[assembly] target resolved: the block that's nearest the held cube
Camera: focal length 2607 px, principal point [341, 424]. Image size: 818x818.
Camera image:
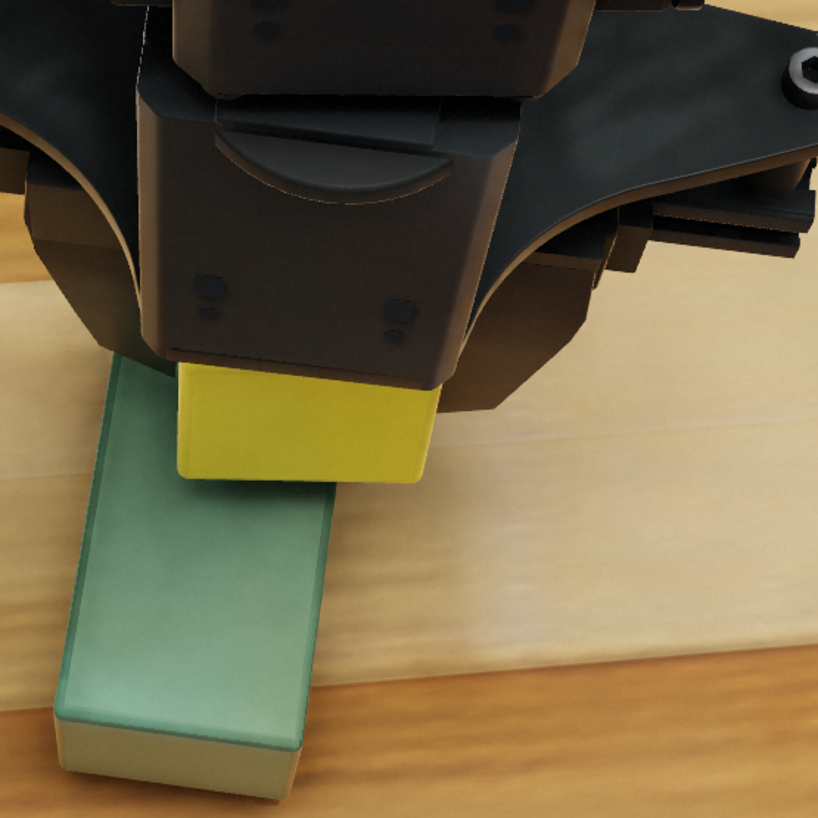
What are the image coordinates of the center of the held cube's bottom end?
[298, 375]

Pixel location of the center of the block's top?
[213, 489]

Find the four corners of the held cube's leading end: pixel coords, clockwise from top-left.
[180, 268], [414, 273], [421, 487], [176, 483]

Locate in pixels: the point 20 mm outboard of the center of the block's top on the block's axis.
[217, 433]

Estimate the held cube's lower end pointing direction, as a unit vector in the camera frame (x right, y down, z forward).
[-0.07, 0.47, 0.88]

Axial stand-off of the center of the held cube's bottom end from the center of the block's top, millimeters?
4.3 mm

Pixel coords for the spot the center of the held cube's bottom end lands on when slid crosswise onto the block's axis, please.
[214, 478]

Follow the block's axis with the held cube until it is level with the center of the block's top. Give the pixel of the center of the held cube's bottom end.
[296, 388]

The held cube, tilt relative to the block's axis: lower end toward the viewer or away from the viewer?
toward

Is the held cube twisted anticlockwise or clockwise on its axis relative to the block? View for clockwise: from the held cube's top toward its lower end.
anticlockwise

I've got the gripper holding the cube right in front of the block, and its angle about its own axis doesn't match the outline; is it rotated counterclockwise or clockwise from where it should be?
It's rotated 7.4° counterclockwise from where it should be.

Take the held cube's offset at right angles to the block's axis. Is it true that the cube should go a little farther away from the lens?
No

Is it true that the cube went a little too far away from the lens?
Yes

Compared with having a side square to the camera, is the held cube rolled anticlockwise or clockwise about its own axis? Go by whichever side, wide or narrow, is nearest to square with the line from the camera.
anticlockwise
